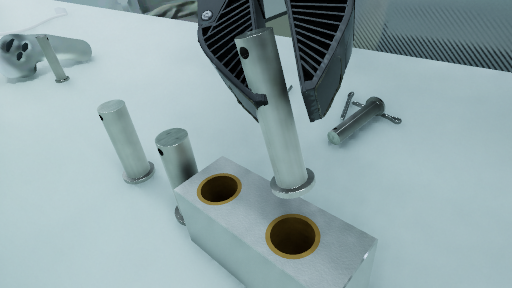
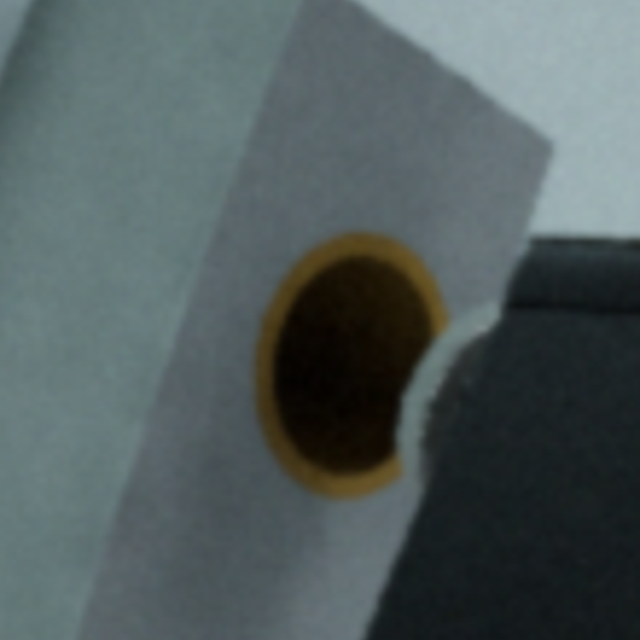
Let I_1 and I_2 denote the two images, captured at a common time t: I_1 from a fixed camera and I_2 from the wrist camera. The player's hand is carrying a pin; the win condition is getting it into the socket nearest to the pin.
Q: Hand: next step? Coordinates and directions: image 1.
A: Swing the pin's tail end 10.3° to the right and 8.2° nearer to the camera, pivoting on its leading end. Shift the pin 1 mm to the left and 7 mm nearer to the camera. Then push it straight in.
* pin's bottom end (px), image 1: (293, 184)
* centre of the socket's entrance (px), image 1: (292, 234)
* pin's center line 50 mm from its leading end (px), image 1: (263, 71)
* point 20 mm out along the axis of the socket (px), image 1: (291, 204)
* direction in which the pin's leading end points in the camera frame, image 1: [0.26, 0.86, 0.44]
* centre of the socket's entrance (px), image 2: (357, 366)
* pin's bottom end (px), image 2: (489, 410)
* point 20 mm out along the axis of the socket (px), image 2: (513, 389)
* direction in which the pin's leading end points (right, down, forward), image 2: [-0.73, -0.35, 0.59]
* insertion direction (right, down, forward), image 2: [-0.81, -0.13, 0.57]
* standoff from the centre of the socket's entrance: 24 mm
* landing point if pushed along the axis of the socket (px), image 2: (296, 379)
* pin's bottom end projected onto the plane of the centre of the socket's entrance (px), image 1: (294, 221)

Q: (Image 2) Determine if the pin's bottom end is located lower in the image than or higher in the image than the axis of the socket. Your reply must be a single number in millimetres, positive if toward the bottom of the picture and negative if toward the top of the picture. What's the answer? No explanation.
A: 2
